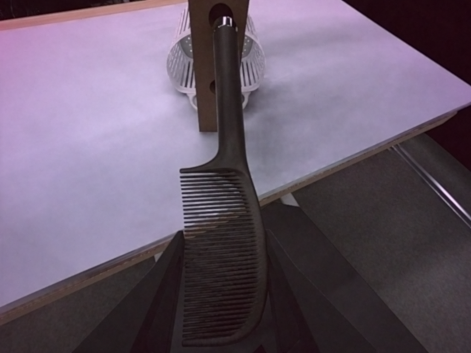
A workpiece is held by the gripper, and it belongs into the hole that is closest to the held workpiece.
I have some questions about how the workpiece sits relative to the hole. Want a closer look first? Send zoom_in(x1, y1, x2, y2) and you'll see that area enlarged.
zoom_in(150, 0, 280, 130)
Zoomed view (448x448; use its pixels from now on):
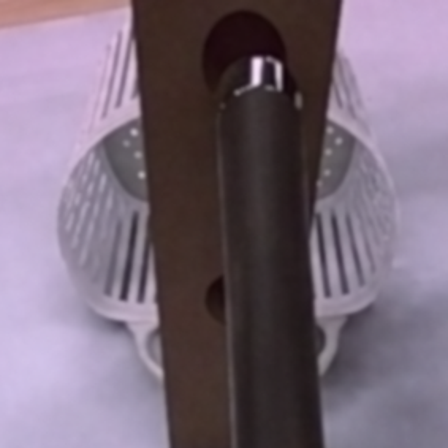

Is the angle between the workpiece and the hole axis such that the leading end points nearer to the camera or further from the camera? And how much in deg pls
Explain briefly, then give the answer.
Leading end at [257, 93]
50 mm back along its center line: [270, 292]
If it were straight, that would be at [270, 234]
The difference has a component of 63.8 px further from the camera
At about 4.58 px/mm, that's 63.8 / 4.58 = 13.9 mm
Its tail end leans asin(13.9 / 50) = 16° that way, so its leading end points nearer to the camera
So: 16° nearer

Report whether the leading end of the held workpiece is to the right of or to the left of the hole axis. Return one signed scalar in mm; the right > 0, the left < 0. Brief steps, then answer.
Leading end at [257, 93], hole at [245, 65]
Gap along the axis ≈ 13.7 mm
Pushed straight in, it lands at [255, 61]
Its miss has a component of 10.3 px to the right
Scale that way ≈ 4.3 px/mm
Offset = 10.3 / 4.3 = 2.4 mm
So: 2.4
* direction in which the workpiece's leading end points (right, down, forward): [-0.06, -0.98, 0.19]
